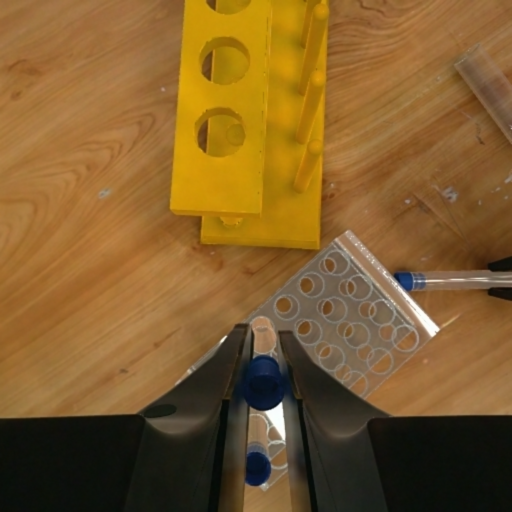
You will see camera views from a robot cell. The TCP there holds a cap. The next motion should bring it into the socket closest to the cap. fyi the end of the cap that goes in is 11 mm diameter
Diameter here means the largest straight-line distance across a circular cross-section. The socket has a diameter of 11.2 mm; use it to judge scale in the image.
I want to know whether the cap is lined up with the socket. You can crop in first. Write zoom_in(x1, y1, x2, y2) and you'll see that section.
zoom_in(230, 290, 340, 400)
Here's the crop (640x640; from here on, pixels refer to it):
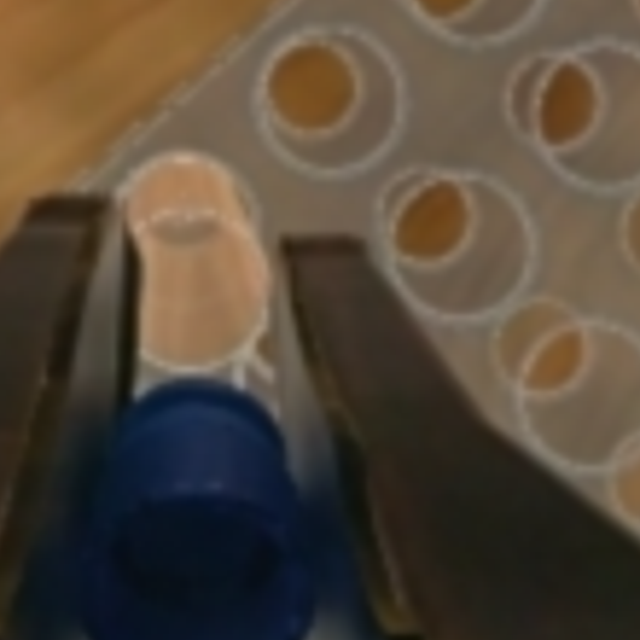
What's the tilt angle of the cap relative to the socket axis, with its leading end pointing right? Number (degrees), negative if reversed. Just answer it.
1
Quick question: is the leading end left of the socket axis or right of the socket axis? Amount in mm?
0.4 mm right
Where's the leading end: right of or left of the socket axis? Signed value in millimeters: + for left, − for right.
-0.4
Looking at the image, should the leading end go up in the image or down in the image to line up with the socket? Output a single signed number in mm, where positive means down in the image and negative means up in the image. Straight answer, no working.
-5.9
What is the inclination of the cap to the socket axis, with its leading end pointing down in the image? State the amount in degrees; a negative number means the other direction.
-16
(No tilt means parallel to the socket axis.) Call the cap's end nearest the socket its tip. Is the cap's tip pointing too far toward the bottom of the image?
No
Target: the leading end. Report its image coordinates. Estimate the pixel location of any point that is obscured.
(197, 448)
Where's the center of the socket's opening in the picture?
(189, 288)
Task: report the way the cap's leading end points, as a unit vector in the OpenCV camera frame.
[0.03, -0.19, 0.98]
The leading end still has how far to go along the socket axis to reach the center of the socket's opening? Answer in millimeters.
Unclear when looking along the axis: roughly 17 to 34 mm. A look from the side would help.
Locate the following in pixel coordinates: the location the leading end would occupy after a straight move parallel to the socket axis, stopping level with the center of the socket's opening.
(195, 369)
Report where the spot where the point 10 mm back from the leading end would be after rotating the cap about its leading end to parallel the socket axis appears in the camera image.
(198, 487)
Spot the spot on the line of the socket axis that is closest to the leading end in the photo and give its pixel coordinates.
(190, 351)
